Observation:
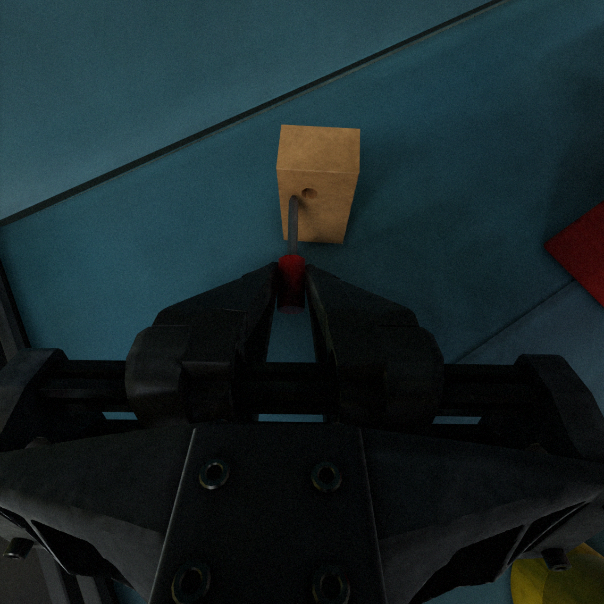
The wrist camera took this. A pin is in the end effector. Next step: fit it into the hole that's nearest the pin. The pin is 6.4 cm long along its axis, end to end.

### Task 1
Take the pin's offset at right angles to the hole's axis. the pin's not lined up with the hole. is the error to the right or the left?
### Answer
to the left

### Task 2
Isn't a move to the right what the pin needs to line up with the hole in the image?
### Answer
Yes

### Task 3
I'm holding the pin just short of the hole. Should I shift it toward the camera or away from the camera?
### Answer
I should shift it toward the camera.

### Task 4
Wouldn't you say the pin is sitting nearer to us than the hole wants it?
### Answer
No
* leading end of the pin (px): [293, 196]
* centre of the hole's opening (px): [309, 193]
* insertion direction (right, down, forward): [0.07, -0.94, 0.33]
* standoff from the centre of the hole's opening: 1.0 mm
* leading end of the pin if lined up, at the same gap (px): [309, 195]
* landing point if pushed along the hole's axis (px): [293, 194]
